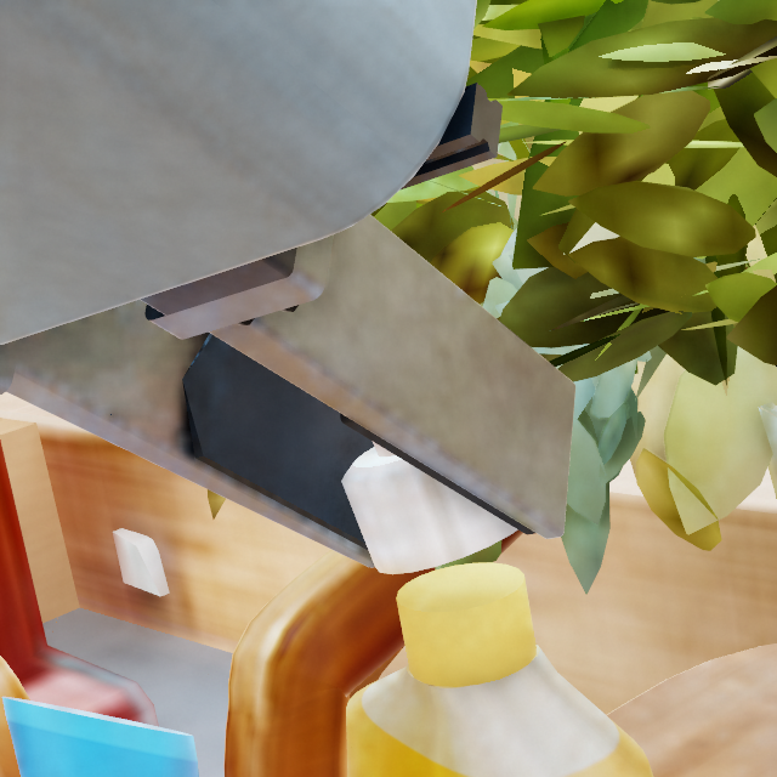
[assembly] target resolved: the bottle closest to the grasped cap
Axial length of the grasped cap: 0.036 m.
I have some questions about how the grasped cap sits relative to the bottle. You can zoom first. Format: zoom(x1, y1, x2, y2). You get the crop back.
zoom(350, 430, 640, 720)
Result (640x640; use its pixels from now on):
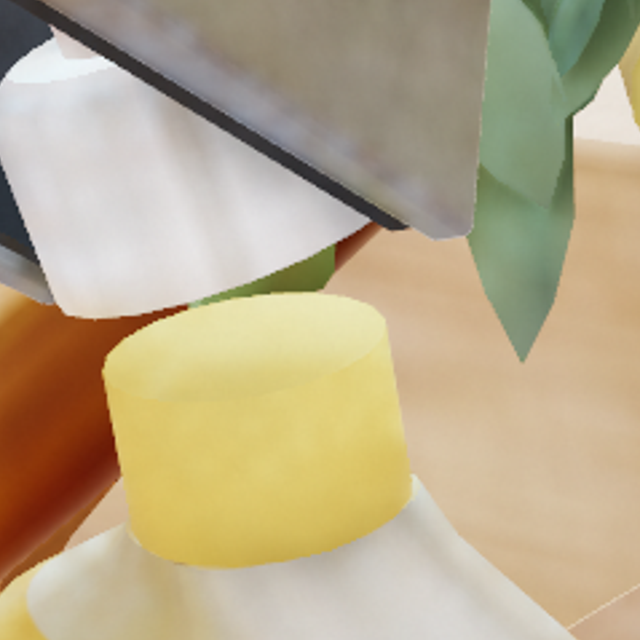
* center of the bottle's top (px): (243, 345)
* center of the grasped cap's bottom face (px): (234, 236)
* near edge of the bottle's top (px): (252, 397)
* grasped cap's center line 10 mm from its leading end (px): (190, 124)
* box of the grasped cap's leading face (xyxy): [60, 157, 411, 319]
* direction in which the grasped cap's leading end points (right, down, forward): [0.36, 0.92, 0.15]
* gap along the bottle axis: 15.6 mm
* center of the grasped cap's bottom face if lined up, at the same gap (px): (214, 177)
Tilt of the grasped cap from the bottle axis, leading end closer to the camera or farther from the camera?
closer
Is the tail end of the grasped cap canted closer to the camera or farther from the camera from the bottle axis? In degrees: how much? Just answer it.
farther, 4.1 deg
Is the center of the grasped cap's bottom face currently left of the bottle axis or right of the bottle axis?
right
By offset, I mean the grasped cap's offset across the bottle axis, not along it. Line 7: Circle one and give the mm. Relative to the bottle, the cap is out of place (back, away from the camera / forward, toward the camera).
Forward, toward the camera, 16.5 mm
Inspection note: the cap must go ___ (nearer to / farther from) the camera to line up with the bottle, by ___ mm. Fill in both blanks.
Farther from, 16.5 mm
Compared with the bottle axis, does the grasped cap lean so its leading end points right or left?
right
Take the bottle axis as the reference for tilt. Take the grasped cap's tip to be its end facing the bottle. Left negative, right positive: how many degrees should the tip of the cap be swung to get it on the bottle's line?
-10.7°
